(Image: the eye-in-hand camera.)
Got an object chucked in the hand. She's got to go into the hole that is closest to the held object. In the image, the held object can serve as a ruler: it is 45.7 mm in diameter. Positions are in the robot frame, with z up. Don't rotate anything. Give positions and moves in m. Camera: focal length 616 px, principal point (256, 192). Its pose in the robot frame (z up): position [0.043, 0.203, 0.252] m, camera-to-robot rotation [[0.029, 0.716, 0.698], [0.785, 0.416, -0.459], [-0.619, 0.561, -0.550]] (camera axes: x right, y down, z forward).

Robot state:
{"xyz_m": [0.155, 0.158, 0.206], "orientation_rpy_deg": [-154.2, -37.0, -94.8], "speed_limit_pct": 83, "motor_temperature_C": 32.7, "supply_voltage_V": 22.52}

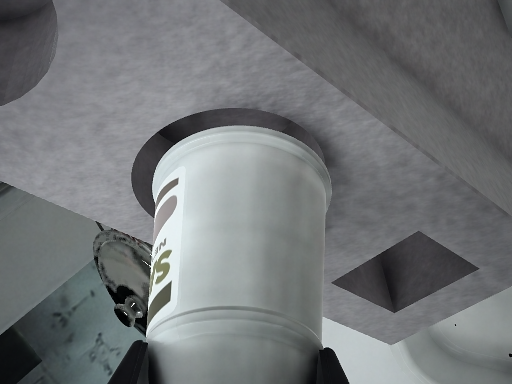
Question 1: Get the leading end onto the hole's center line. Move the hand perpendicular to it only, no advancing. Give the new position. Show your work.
Now at [0.155, 0.158, 0.206]
Move by [0.001, -0.002, 0.002]
x: 0.155 + 0.001 = 0.156
y: 0.158 - 0.002 = 0.156
z: 0.206 + 0.002 = 0.208
=> [0.156, 0.156, 0.208]
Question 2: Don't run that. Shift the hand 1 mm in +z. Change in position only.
[0.000, 0.000, 0.001]
